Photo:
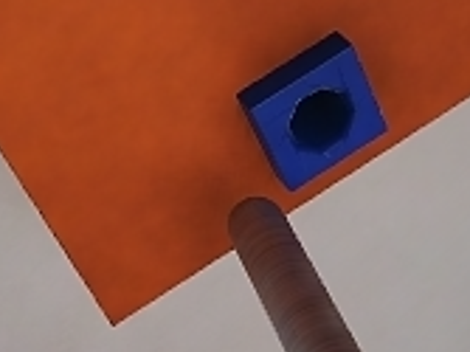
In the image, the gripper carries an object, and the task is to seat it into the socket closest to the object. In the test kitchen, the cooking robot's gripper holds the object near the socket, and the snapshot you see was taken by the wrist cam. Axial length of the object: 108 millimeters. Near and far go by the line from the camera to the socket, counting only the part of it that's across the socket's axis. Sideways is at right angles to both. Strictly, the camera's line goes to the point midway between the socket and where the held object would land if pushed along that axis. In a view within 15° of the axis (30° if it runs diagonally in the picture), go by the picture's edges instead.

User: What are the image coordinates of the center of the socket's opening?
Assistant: x=321, y=121

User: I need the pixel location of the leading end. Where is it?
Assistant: x=248, y=209

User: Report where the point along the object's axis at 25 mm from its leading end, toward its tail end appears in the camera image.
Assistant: x=310, y=327

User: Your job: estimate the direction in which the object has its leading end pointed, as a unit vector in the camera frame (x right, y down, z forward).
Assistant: [-0.24, -0.47, 0.85]

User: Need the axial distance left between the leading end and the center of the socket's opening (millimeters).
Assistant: 5.5 mm

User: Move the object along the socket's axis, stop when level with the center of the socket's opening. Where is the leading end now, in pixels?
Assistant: x=231, y=188

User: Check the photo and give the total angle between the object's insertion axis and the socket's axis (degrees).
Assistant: 8°
